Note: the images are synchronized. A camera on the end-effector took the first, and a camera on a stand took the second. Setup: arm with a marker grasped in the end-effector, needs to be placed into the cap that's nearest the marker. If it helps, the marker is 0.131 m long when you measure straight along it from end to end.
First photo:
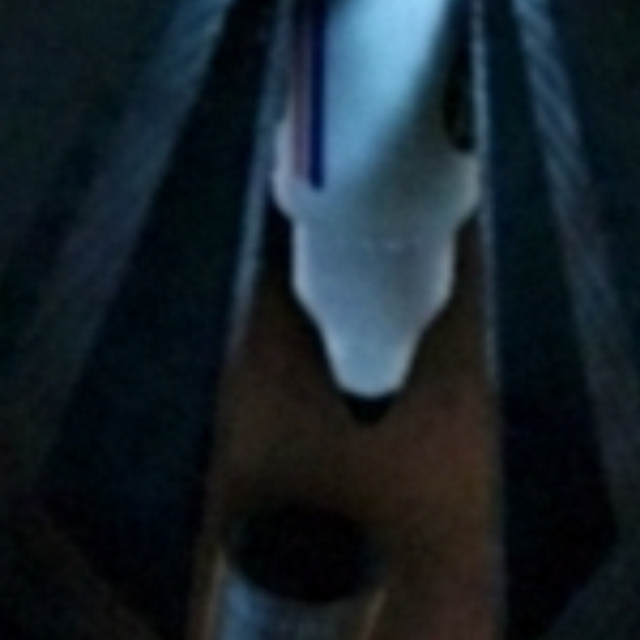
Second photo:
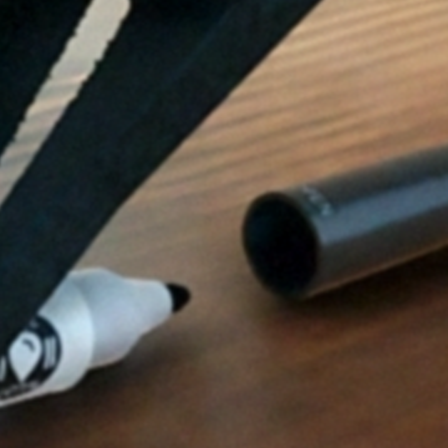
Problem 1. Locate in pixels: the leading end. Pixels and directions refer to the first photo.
(367, 423)
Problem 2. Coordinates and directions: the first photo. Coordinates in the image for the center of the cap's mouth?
(306, 552)
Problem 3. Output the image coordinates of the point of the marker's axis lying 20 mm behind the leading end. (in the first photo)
(373, 261)
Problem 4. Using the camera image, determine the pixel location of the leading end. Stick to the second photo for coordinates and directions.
(186, 294)
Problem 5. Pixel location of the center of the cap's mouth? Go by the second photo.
(281, 246)
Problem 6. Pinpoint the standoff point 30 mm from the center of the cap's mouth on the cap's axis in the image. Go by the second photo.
(116, 300)
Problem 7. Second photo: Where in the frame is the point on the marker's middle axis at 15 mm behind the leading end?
(113, 312)
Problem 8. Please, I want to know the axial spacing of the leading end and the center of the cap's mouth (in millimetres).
15.6
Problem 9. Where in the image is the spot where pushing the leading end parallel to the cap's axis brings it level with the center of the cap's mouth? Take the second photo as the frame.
(270, 266)
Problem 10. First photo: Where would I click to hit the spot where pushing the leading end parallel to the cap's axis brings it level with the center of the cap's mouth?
(338, 536)
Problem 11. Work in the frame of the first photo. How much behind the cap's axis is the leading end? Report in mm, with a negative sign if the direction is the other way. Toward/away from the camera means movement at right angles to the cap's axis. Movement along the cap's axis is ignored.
3.3
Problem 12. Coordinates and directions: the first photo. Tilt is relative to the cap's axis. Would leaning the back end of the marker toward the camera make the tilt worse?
Yes
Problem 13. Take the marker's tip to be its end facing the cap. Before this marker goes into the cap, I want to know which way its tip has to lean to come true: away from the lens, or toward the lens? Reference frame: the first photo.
Toward the lens
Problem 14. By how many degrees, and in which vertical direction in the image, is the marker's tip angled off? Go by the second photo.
3.2° down
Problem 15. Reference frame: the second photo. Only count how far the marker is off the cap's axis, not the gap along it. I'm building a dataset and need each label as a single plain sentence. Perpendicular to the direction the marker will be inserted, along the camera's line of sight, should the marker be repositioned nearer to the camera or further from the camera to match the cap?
It should be repositioned nearer to the camera.
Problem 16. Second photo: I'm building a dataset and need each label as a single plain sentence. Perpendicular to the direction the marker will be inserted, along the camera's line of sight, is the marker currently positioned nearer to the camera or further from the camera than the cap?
It is positioned further from the camera.
